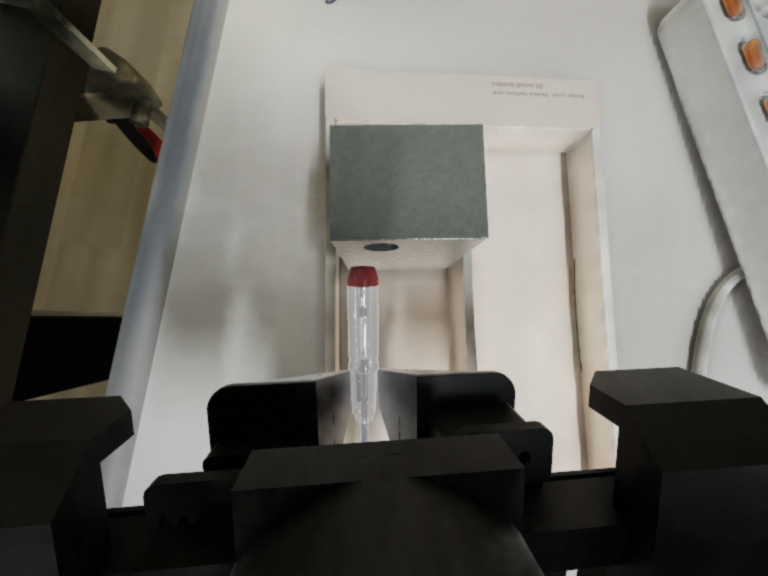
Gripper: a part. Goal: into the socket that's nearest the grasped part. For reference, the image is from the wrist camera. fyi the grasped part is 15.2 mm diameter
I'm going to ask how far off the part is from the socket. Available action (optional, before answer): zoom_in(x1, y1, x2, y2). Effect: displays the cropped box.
zoom_in(300, 210, 490, 400)
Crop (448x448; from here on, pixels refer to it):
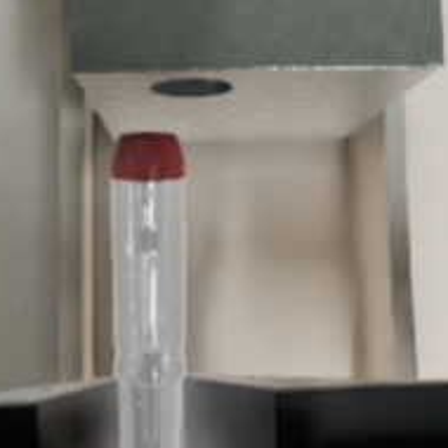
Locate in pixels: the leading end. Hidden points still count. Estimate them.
(147, 133)
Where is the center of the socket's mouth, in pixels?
(191, 88)
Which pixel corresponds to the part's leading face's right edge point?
(178, 133)
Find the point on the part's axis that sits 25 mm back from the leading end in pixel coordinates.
(149, 254)
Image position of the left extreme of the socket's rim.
(150, 88)
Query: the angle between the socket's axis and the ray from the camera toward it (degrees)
77
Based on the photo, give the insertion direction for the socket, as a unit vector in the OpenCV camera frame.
[-0.02, -1.00, 0.09]
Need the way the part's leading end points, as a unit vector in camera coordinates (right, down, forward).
[0.00, -0.99, -0.14]
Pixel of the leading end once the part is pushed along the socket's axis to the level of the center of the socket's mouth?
(147, 94)
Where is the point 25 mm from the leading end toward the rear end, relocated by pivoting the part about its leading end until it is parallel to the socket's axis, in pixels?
(149, 258)
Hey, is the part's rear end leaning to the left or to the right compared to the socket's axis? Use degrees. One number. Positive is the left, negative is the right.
0
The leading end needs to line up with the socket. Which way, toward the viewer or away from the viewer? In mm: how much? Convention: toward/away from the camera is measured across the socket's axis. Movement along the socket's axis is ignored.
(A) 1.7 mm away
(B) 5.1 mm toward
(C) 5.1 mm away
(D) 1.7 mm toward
B
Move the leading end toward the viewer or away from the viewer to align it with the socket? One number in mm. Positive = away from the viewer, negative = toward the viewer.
-5.1
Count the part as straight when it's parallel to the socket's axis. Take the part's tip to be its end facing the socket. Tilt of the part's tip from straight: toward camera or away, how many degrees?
Toward, 13°
